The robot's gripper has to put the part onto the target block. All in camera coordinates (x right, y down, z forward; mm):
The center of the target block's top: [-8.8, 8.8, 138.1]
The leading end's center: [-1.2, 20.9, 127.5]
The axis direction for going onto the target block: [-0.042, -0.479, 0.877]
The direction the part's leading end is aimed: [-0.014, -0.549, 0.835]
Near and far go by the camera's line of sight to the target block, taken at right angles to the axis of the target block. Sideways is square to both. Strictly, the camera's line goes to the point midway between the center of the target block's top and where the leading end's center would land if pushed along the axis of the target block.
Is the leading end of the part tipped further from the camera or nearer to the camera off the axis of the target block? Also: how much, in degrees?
5° nearer
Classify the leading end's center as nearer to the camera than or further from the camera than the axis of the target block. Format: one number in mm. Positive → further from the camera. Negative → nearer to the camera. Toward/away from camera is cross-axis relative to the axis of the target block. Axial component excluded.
5.5
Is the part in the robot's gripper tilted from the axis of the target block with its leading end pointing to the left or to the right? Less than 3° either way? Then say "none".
none
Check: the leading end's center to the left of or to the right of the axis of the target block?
Right
